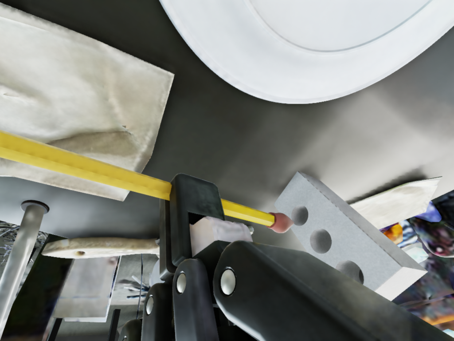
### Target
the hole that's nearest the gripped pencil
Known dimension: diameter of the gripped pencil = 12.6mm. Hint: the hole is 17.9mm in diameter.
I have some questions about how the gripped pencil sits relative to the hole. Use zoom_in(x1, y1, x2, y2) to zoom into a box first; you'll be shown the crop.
zoom_in(210, 170, 340, 300)
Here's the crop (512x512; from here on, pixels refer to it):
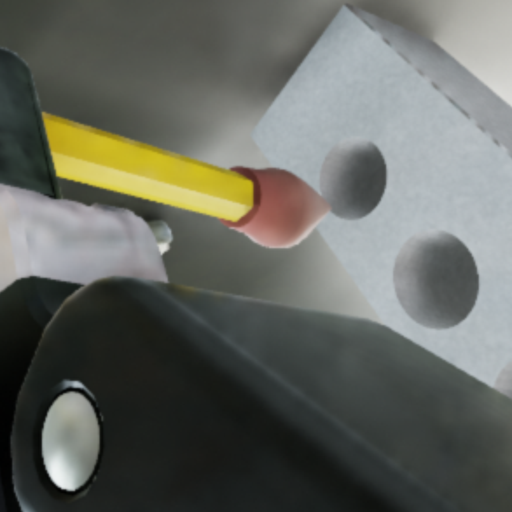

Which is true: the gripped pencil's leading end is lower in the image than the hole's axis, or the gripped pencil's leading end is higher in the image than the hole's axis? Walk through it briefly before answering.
Leading end at x=315, y=219, hole at x=434, y=278
Gap along the axis ≈ 32.8 mm
Pushed straight in, it lands at x=438, y=250
Its miss has a component of 28.5 px up in the image
Scale that way ≈ 5.48 px/mm
Offset = 28.5 / 5.48 = 5.2 mm
Final answer: Higher

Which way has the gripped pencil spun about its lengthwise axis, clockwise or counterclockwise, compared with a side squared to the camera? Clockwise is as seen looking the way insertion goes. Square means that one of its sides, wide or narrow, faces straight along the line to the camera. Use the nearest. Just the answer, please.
Clockwise

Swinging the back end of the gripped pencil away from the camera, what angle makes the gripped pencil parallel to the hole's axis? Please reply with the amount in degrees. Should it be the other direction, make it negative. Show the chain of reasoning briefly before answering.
If it were straight, the gripped pencil would be seen about 43° from end-on
It's seen about 34° from end-on
Its back end leans 43 - 34 = 9° closer to the camera, so its leading end points farther from the camera
Final answer: 9
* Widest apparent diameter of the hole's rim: 101 px
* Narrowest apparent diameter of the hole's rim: 85 px
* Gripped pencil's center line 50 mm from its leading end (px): x=100, y=158
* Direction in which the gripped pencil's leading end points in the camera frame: [0.76, 0.32, 0.57]
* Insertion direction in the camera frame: [0.84, 0.30, 0.45]
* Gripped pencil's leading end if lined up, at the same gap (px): x=310, y=250
